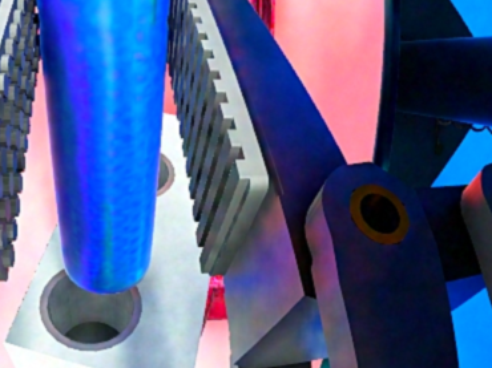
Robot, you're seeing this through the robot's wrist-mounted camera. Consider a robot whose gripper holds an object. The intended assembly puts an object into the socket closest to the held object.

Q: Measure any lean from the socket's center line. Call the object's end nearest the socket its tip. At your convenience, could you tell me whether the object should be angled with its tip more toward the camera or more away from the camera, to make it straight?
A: Away

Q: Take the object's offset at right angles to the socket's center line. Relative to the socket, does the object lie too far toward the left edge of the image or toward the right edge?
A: It lies too far toward the right edge.

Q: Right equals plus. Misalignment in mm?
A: 5 mm

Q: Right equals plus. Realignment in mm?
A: -5 mm

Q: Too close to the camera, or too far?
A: Too far.
